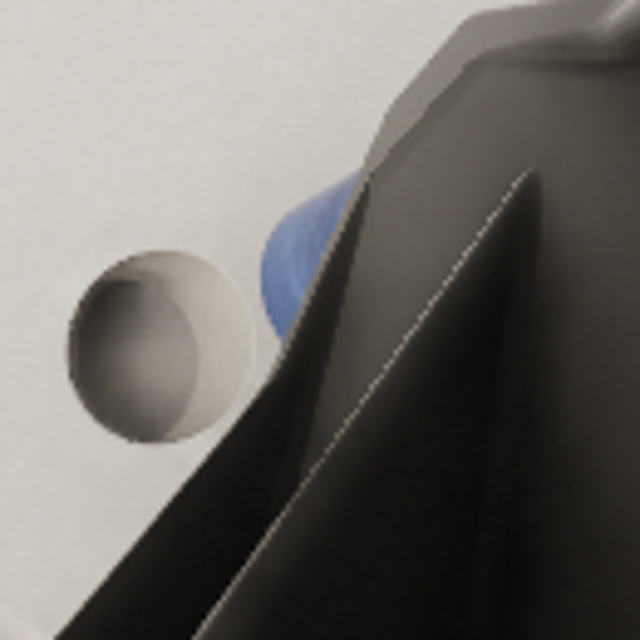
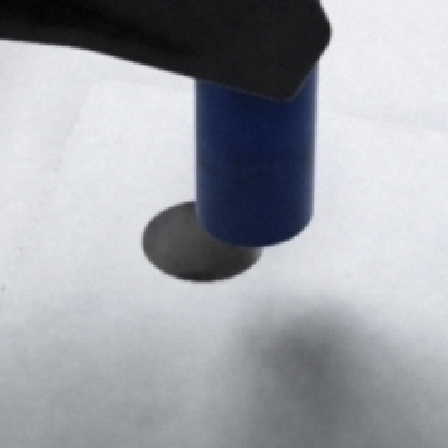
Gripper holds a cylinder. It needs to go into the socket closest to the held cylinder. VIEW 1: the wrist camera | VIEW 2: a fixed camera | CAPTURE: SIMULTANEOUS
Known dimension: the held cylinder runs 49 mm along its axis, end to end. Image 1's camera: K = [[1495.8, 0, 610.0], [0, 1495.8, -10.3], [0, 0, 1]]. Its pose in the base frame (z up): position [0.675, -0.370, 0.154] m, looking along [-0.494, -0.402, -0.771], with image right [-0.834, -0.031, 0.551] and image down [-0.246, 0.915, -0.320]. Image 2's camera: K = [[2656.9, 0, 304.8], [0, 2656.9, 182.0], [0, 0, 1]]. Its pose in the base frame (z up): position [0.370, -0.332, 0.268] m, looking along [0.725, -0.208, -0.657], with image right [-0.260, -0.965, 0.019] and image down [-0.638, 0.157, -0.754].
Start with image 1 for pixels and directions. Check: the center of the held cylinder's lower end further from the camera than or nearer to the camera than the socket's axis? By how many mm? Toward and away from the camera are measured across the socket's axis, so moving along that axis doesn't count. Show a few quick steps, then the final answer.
Image 1: leading end at (342, 285), socket at (163, 344)
Image 2: leading end at (254, 210), socket at (203, 240)
Let g be the gap along the axis, d the offset away from image 1's camera, and s the offset downward in image 1
s ≈ 1.2 mm
In image 1 it looks 15.2 mm out along the axis: 0.33 g + 0.94 d - 0.01 s = 15.2
In image 2 it looks 3.8 mm out along the axis: 0.74 g - 0.5 d - 0.45 s = 3.8
Solving: g = 13.6 mm, d = 11.4 mm
=> 11.4 mm further
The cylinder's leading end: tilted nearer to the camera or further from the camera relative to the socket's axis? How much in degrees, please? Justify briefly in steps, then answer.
If it were straight, the cylinder would be seen about 26° from end-on
It's seen about 25° from end-on
Its back end leans 26 - 25 = 1° nearer to the camera, so its leading end points further from the camera
=> 1° further
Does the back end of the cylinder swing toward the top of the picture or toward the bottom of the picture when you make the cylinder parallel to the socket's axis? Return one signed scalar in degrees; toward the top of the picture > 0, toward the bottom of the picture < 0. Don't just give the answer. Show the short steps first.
Leading end at (342, 285)
10 mm back along its center line: (392, 263)
If it were straight, that would be at (393, 265)
The difference has a component of 2.1 px toward the top of the picture
At about 12.42 px/mm, that's 2.1 / 12.42 = 0.2 mm
Its back end leans asin(0.2 / 10) = 1° that way, so its leading end points toward the bottom of the picture
=> -1
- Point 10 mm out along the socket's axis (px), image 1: (202, 328)
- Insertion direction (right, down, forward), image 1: [-0.55, 0.32, 0.77]
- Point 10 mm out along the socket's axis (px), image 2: (202, 185)
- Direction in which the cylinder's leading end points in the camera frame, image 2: [-0.02, 0.77, 0.64]
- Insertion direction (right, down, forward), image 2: [-0.02, 0.75, 0.66]
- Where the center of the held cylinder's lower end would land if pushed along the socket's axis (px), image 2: (254, 285)
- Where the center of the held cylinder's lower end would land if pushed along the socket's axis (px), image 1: (282, 310)
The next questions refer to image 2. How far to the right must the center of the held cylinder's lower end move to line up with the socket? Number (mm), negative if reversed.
-6.9
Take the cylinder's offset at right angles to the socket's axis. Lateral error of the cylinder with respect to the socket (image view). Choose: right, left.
Right
